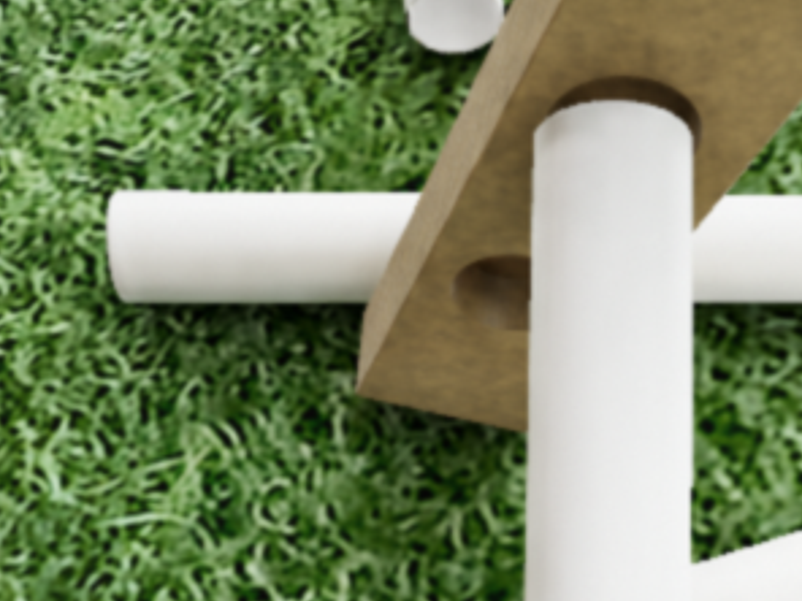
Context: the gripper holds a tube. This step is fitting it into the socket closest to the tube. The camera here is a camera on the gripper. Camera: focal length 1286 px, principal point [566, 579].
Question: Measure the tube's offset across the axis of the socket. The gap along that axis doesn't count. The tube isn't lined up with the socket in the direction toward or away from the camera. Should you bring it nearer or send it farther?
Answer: Farther
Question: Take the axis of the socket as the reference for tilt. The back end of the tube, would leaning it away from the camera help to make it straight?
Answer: No
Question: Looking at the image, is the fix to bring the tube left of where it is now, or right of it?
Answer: The fix is to bring it right.
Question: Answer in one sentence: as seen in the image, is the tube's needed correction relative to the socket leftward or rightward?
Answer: Its needed correction is rightward.
